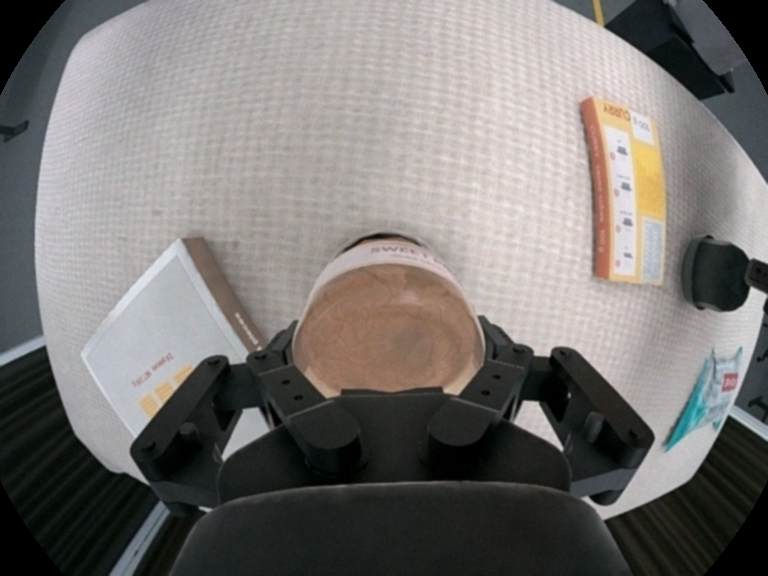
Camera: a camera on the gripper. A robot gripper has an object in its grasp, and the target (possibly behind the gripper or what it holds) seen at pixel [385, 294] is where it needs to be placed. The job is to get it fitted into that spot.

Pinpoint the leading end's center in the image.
(387, 299)
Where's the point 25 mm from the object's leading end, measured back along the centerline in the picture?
(388, 323)
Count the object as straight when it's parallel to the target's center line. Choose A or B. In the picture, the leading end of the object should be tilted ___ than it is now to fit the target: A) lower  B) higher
A
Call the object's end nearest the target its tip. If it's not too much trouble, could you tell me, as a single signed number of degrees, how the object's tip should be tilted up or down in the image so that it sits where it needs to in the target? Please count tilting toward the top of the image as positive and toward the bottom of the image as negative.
-16.4°
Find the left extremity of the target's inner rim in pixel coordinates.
(325, 294)
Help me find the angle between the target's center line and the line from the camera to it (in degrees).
12.2 deg
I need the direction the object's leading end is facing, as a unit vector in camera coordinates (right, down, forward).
[0.00, -0.46, 0.89]
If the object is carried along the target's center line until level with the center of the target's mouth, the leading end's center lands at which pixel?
(387, 294)
